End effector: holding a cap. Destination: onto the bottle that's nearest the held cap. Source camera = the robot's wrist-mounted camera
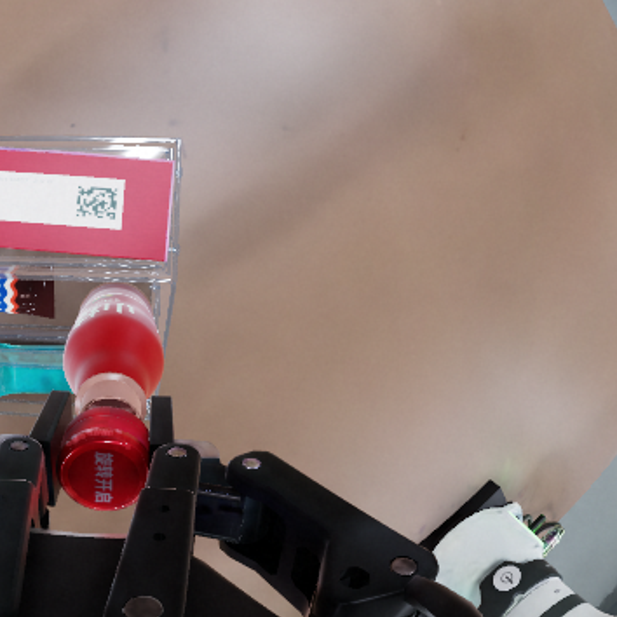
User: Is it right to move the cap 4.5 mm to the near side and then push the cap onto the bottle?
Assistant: No. That move goes the wrong way. Tilt the cap's back end 3 deg to the near side, pivoting on its leading end. Move the cap 4.5 mm to the far side. Then guide it straight on.
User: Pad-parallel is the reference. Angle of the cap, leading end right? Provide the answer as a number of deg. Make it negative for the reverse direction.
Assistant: -1
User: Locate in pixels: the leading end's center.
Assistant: x=107, y=444
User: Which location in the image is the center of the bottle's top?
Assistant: x=109, y=425
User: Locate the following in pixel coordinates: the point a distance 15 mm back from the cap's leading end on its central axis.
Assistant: x=104, y=470
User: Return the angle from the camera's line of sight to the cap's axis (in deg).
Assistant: 31 deg
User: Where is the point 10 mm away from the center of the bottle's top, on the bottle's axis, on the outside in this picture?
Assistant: x=108, y=438
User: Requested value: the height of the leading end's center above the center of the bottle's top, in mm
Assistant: 23.0 mm
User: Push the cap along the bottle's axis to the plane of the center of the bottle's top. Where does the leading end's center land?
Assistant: x=110, y=414
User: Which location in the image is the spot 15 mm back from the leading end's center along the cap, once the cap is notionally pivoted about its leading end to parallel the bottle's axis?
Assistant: x=106, y=468
